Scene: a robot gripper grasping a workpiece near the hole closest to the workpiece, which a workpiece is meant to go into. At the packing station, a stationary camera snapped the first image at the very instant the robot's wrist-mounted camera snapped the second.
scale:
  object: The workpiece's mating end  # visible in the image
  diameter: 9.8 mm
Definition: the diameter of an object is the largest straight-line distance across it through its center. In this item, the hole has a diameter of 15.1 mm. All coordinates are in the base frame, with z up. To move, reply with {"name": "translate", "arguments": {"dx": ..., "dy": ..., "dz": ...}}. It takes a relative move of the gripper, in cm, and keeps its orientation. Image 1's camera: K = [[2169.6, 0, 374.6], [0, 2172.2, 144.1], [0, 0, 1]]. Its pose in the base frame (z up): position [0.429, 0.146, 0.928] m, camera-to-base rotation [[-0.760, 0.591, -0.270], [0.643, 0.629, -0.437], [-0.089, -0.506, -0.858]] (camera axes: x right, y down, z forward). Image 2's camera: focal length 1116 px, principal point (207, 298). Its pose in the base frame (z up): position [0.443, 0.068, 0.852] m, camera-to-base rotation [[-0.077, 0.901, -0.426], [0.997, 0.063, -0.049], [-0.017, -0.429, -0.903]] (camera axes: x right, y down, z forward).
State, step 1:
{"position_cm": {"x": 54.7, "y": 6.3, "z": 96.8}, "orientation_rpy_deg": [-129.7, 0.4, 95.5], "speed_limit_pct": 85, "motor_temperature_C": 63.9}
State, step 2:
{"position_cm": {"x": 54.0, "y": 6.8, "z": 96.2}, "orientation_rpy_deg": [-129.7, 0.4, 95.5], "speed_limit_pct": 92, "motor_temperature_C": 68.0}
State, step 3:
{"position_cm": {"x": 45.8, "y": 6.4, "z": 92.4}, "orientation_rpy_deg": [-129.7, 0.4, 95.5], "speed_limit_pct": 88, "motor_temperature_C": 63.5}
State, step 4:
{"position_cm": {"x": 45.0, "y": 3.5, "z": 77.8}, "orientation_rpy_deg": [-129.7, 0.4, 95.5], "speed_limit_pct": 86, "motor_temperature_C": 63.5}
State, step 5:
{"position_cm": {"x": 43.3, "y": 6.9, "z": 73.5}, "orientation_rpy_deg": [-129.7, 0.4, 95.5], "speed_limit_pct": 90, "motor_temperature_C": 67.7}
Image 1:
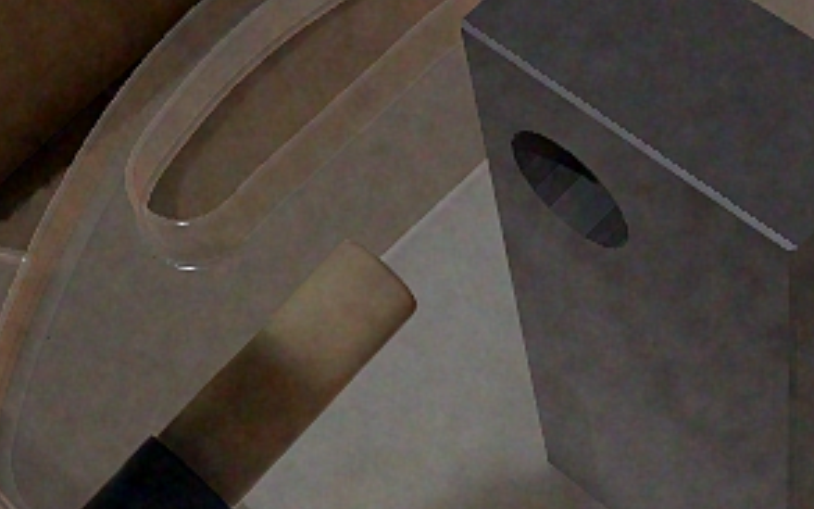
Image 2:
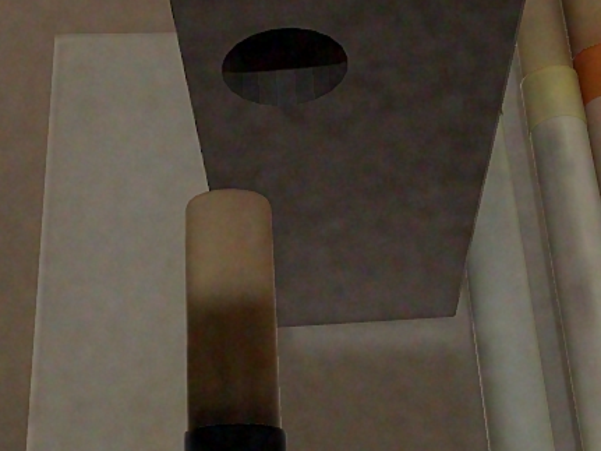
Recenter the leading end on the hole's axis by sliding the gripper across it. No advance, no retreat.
{"name": "translate", "arguments": {"dx": -0.1, "dy": 0.7, "dz": 0.0}}

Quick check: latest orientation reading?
[-129.7, 0.4, 95.5]

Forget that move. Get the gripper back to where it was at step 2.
{"name": "translate", "arguments": {"dx": 10.7, "dy": -0.1, "dz": 22.7}}
